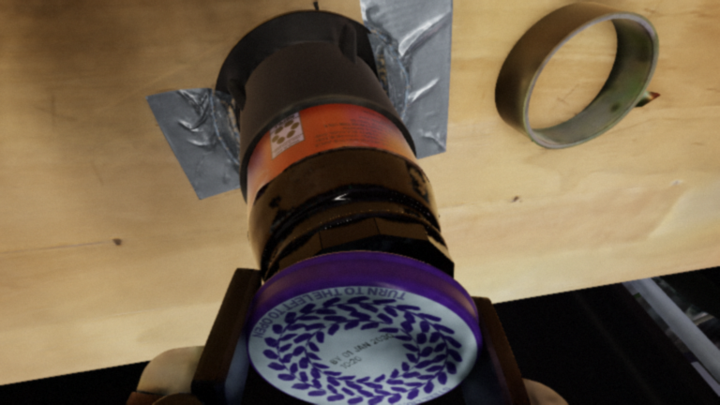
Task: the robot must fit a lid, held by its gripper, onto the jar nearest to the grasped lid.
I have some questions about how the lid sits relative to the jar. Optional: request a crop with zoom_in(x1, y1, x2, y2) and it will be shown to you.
zoom_in(160, 45, 520, 405)
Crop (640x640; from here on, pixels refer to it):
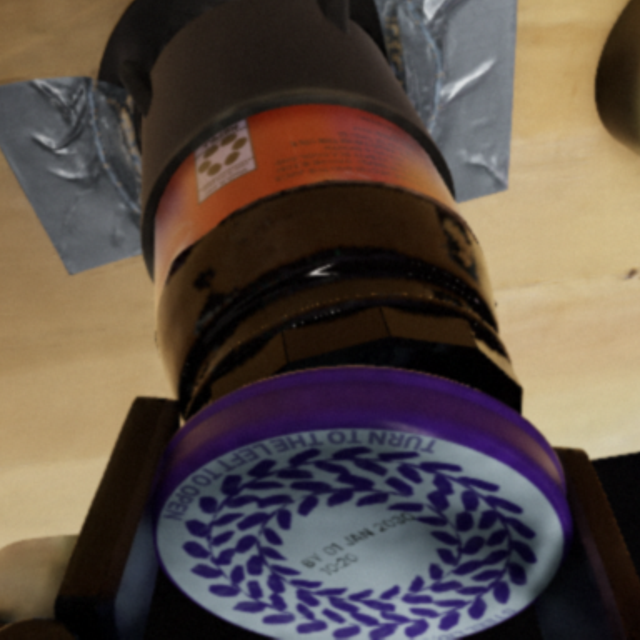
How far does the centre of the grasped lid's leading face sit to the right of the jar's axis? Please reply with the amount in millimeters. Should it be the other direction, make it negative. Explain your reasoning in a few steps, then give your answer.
Leading end at (359, 506), jar at (364, 459)
Gap along the axis ≈ 8.7 mm
Pushed straight on, it lands at (348, 461)
Its miss has a component of 15.7 px to the left
Scale that way ≈ 5.71 px/mm
Offset = 15.7 / 5.71 = 2.7 mm
Answer: -2.7
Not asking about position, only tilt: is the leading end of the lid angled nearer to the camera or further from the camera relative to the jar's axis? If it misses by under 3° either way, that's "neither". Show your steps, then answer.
Leading end at (359, 506)
10 mm back along its center line: (358, 563)
If it were straight, that would be at (373, 563)
The difference has a component of 2.4 px nearer to the camera
At about 3.04 px/mm, that's 2.4 / 3.04 = 0.8 mm
Its tail end leans asin(0.8 / 10) = 5° that way, so its leading end points further from the camera
Answer: Further
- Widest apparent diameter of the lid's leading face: 407 px
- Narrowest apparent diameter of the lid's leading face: 240 px
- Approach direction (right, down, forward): [-0.21, -0.64, 0.74]
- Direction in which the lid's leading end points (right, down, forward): [0.02, -0.61, 0.79]
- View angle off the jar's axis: 57°
